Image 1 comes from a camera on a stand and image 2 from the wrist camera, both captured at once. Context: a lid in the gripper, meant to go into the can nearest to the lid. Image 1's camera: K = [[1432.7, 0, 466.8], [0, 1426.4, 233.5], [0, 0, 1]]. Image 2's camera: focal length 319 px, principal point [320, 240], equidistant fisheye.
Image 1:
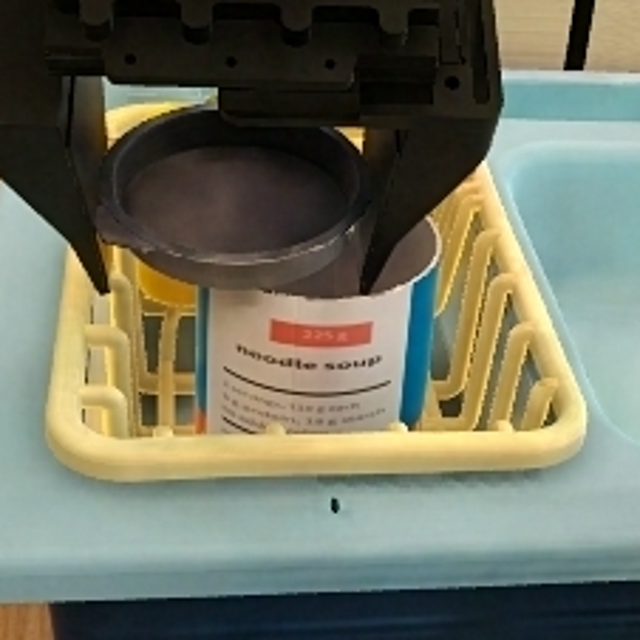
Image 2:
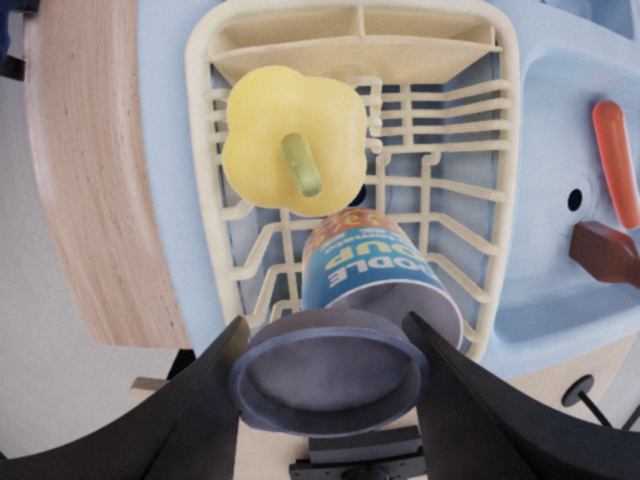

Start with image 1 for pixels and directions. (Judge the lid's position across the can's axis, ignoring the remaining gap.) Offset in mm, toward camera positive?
1.8 mm

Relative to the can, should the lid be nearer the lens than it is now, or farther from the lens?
Farther

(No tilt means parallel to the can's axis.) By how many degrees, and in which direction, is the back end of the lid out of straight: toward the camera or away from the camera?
8°, toward the camera

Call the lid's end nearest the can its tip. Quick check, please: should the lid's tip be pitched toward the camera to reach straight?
Yes

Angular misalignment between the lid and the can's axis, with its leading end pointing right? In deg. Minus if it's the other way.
1
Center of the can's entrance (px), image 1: [321, 235]
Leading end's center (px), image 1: [236, 213]
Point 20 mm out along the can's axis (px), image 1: [326, 166]
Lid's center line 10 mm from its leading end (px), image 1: [237, 181]
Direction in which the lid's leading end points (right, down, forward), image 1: [-0.11, 0.78, 0.61]
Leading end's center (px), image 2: [328, 369]
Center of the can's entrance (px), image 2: [385, 351]
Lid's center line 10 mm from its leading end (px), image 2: [329, 392]
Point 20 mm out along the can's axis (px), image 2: [397, 391]
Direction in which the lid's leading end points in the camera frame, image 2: [-0.03, -0.50, 0.87]
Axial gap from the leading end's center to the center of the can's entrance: 6.2 mm
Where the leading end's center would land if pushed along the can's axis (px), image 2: [327, 357]
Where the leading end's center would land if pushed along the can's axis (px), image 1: [236, 234]

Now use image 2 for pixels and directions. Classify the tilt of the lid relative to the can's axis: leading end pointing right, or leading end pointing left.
Right

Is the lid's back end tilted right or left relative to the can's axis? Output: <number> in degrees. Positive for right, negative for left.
-3
